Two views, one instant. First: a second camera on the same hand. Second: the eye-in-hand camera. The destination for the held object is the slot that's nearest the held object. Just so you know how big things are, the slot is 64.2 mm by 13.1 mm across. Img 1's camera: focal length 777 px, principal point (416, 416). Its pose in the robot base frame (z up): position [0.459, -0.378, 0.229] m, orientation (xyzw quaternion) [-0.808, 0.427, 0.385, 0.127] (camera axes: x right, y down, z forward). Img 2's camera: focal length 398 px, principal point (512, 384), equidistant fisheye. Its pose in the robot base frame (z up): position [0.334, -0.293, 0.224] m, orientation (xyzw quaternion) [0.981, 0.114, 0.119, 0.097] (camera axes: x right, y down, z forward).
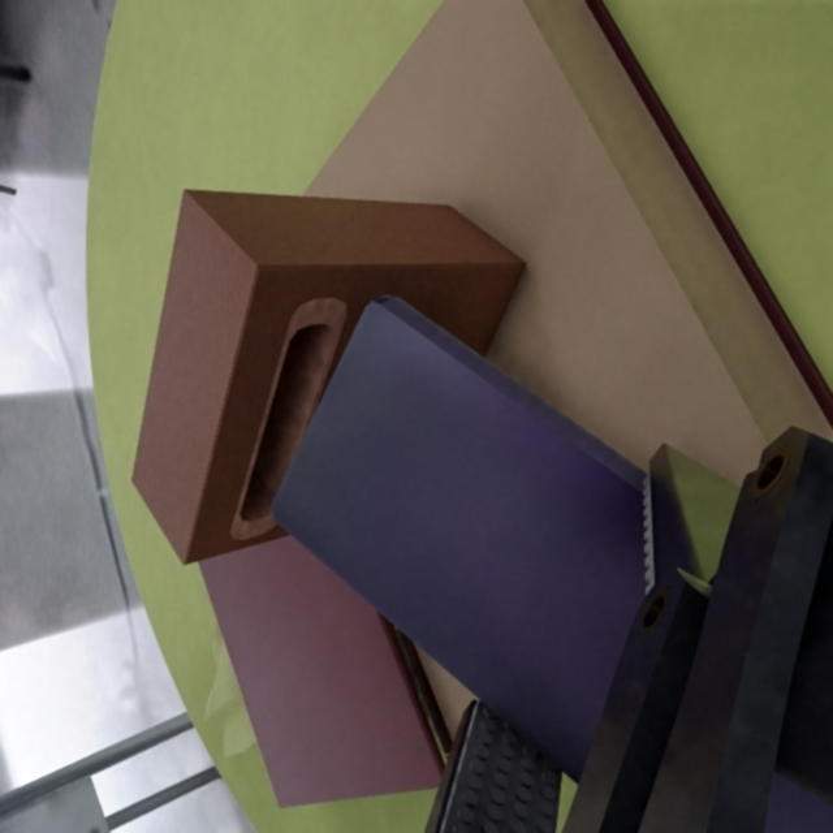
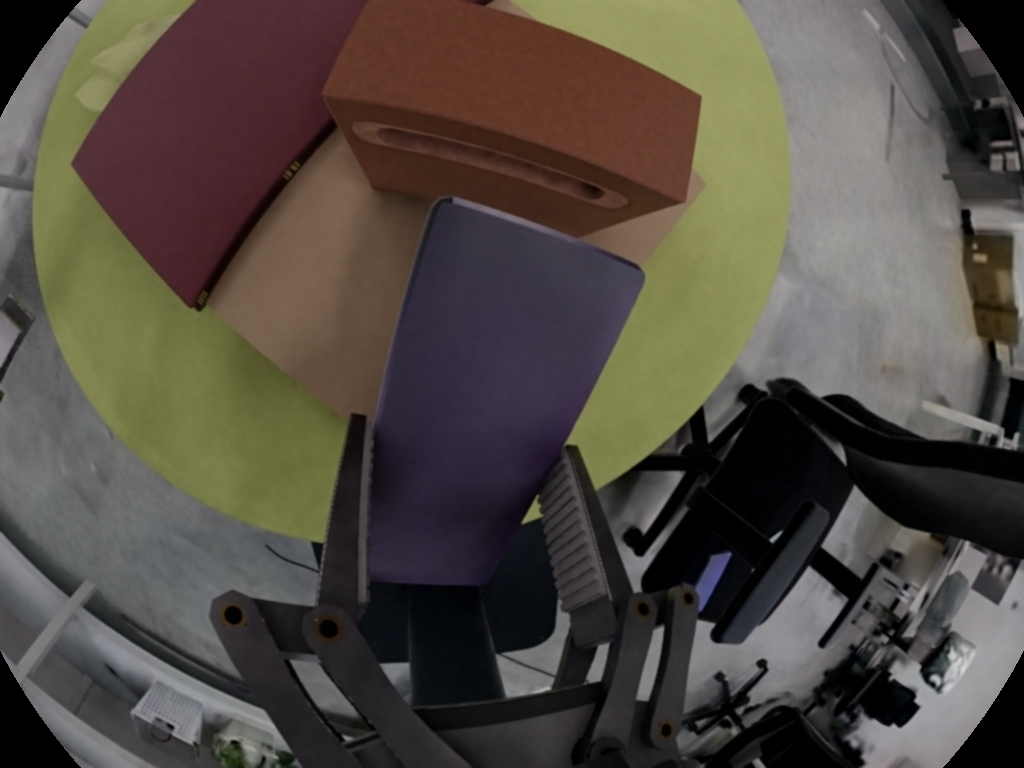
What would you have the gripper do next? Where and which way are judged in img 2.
Swing the held object's rear end 6° to the right and 16° nearer to the camera, pivoting on its leading end. Twist it 8° anticlockwise, as seen from its rear end. Shift the held object 20.1 mm to the left and 1.1 mm further from the camera. Then push it straight in.
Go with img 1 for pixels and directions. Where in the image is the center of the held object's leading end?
(322, 406)
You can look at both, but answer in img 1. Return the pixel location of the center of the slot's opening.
(284, 430)
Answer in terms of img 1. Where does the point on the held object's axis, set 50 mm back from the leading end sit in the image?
(495, 542)
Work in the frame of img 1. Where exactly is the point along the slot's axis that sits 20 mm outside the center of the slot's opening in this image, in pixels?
(326, 480)
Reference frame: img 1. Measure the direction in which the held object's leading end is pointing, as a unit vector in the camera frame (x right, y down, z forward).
[-0.76, -0.58, 0.29]
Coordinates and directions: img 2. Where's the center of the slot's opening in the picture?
(492, 161)
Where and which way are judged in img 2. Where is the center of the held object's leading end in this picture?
(553, 229)
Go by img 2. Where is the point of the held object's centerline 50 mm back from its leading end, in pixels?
(490, 389)
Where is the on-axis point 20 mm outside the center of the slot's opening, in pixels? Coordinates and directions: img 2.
(473, 228)
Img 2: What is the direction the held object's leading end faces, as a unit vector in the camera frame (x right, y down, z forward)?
[0.34, -0.84, -0.42]
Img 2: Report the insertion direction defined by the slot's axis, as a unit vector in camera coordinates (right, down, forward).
[0.25, -0.95, -0.16]
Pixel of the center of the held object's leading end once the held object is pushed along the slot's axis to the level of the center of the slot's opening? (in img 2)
(566, 178)
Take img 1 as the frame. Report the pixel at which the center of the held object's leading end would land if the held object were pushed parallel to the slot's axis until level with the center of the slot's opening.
(289, 368)
